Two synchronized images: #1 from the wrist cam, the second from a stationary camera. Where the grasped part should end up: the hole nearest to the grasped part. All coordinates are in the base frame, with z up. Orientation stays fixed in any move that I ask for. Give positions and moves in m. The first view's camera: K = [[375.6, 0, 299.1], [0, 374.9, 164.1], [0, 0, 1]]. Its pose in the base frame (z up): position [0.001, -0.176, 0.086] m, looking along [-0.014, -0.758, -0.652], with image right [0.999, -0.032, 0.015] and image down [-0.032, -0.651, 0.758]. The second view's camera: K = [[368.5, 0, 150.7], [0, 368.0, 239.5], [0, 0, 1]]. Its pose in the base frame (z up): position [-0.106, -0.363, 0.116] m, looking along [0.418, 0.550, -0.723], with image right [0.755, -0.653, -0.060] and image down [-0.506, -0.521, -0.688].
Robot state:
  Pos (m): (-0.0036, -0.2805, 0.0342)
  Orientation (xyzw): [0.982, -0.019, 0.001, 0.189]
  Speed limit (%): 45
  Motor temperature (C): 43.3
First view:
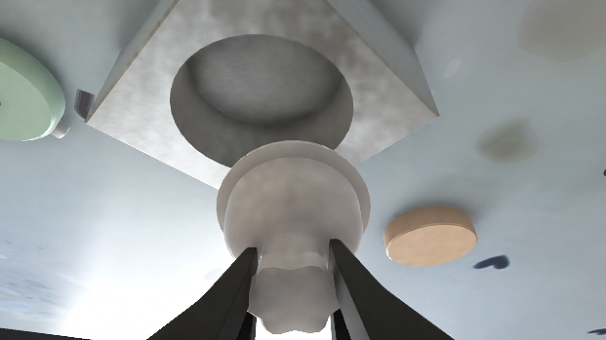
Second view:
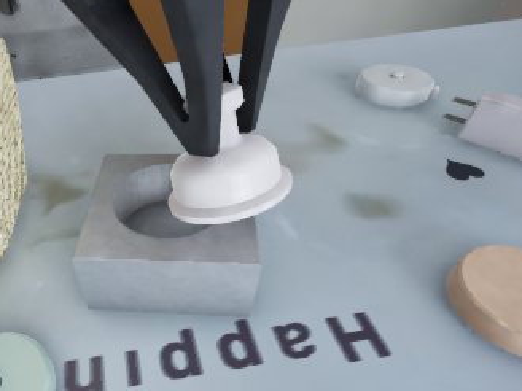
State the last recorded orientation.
[0.982, -0.019, 0.001, 0.189]
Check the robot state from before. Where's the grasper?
(-0.0036, -0.2805, 0.0342)
